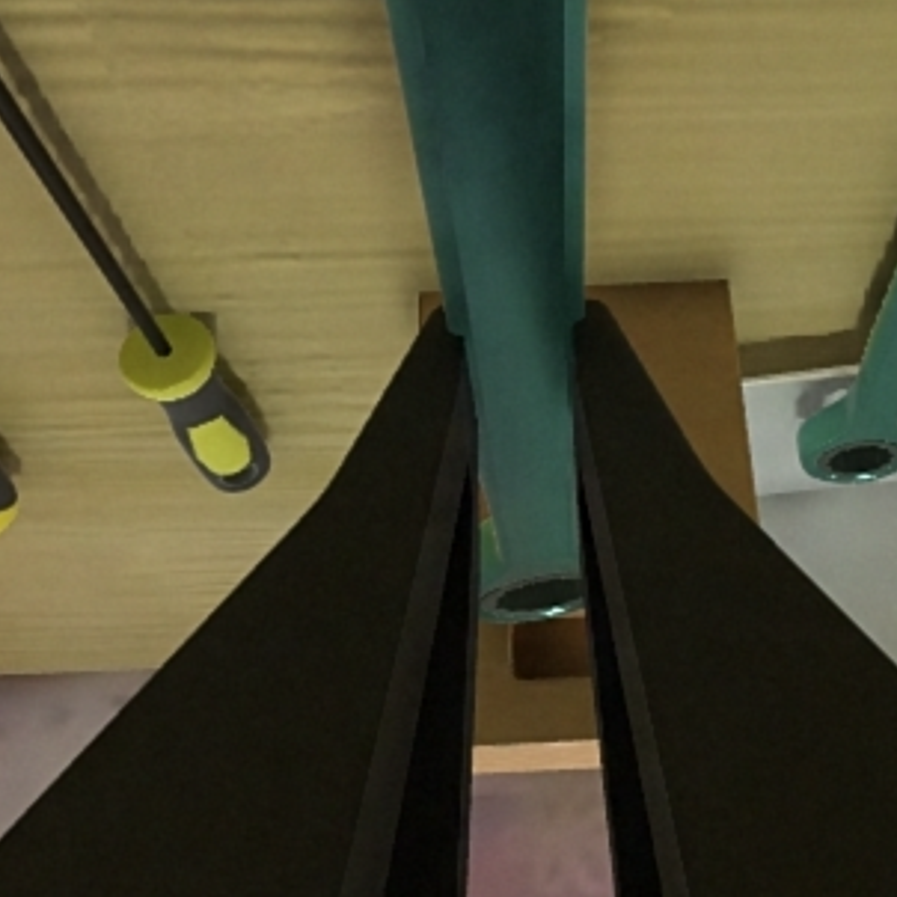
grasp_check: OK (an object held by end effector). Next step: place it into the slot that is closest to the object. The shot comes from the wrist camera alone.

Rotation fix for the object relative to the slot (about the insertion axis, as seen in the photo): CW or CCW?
CW
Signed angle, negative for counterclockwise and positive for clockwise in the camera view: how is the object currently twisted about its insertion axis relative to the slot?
-8°
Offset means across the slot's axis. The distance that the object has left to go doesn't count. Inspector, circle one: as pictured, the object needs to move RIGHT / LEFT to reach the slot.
Right
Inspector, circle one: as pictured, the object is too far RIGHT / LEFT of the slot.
Left
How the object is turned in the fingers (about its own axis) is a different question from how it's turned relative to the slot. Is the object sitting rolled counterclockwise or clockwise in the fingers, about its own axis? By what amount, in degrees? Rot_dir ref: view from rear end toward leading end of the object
counterclockwise, 8°
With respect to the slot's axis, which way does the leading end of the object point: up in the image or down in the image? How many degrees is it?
0°
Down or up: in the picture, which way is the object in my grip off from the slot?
up
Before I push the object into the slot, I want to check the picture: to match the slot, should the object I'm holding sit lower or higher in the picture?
lower
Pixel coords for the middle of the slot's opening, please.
(604, 634)
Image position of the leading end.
(540, 593)
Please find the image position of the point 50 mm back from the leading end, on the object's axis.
(529, 469)
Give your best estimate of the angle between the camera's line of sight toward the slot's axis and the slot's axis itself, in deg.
14°
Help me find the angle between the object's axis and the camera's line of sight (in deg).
16°
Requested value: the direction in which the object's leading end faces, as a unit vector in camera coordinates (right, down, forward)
[0.01, 0.48, 0.88]
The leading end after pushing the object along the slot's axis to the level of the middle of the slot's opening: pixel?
(542, 611)
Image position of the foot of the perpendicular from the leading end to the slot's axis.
(606, 617)
